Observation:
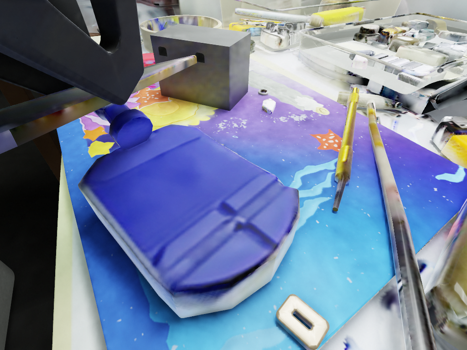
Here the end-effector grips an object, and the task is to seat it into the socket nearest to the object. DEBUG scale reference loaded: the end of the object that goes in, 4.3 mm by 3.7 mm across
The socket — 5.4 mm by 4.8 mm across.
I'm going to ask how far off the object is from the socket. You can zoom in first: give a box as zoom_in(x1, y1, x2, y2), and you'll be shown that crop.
zoom_in(120, 0, 220, 100)
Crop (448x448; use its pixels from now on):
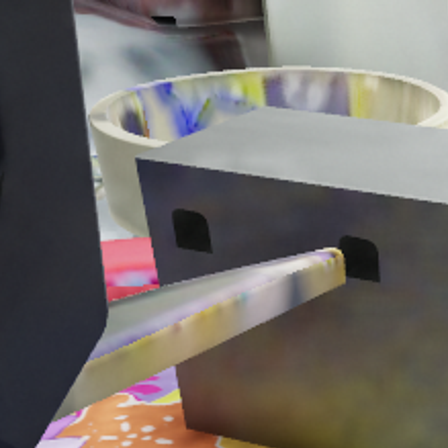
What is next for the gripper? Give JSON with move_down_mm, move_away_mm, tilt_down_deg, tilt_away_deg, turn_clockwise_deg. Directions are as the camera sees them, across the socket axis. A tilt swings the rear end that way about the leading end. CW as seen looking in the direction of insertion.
{"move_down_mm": 0.7, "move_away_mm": 4.9, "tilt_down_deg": 4, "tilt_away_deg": 10, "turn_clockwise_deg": 2}
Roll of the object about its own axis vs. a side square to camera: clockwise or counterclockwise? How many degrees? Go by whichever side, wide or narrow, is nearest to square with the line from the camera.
Clockwise, 21°
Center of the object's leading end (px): (337, 263)
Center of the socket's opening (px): (359, 258)
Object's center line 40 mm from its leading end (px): (134, 337)
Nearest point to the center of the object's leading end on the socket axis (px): (311, 287)
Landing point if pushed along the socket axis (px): (385, 235)
